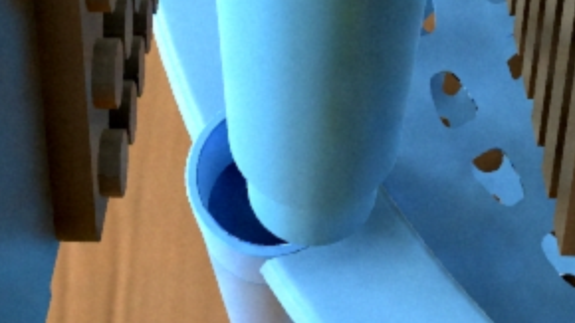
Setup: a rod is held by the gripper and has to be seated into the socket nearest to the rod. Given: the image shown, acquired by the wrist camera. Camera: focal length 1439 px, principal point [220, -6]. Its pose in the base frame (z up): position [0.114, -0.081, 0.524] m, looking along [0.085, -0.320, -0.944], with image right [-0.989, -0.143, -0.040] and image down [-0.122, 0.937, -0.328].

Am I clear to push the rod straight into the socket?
Not yet. Swing the rod's tail end 11° toward the bottom of the picture, pivoting on its bottom. Move the rod 5.8 mm to the left and 2.6 mm toward the top of the picture. Then push it straight in.
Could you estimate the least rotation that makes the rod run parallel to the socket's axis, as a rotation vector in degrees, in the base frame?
[-10, -1, 0]
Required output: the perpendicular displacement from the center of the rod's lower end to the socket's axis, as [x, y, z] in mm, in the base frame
[6.1, -1.7, 0.0]
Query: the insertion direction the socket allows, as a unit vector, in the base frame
[0.00, 0.00, -1.00]
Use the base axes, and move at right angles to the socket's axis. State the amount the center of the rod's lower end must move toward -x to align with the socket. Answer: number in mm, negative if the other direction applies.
-6.1
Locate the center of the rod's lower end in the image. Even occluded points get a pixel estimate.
[312, 186]
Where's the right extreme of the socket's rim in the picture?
[340, 173]
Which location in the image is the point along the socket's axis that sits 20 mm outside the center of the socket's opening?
[267, 140]
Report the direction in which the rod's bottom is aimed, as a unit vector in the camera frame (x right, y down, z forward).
[0.04, 0.50, 0.87]
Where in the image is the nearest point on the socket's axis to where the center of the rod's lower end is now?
[268, 168]
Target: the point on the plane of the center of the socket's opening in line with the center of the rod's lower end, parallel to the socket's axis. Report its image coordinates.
[311, 192]
